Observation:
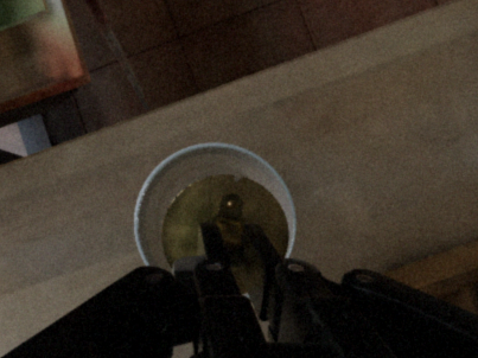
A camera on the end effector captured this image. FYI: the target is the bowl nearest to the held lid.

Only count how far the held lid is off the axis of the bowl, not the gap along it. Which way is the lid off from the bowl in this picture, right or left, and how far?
Right, 4 mm
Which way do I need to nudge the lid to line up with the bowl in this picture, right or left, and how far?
Left, 4 mm
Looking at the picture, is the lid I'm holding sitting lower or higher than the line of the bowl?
lower
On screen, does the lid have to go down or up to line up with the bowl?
Up
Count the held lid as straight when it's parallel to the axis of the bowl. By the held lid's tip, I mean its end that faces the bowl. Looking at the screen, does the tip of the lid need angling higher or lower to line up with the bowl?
Lower
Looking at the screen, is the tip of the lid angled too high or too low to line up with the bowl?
Too high
